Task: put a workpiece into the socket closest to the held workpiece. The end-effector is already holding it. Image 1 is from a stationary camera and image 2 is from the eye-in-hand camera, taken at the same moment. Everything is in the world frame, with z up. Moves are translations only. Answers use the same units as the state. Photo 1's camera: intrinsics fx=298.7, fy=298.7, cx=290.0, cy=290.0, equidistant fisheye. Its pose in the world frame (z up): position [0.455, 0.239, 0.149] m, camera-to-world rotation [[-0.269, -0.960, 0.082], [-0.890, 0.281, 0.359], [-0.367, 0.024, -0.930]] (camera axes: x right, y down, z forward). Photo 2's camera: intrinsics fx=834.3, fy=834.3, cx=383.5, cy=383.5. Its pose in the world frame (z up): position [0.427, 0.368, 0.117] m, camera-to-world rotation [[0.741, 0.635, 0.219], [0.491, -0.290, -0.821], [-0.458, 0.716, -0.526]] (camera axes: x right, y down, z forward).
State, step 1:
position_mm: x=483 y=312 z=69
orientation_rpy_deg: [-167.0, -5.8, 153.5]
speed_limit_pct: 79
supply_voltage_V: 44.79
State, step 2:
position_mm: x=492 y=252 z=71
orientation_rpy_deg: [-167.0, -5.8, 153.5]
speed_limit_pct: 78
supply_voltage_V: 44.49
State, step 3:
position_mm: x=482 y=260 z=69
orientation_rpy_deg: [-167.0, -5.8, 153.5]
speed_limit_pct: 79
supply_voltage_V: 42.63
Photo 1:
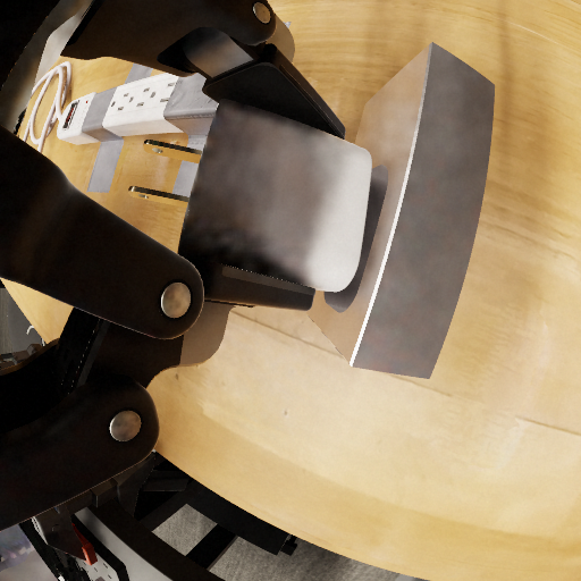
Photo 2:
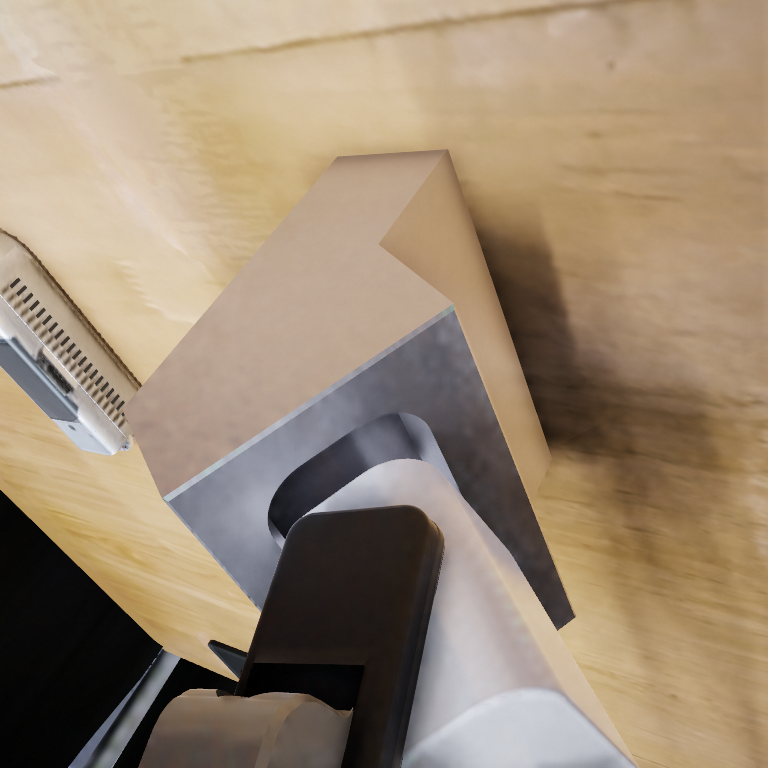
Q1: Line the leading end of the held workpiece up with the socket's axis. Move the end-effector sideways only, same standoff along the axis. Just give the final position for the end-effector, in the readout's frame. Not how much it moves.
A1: x=479 y=262 z=69
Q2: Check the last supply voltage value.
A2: 42.63 V
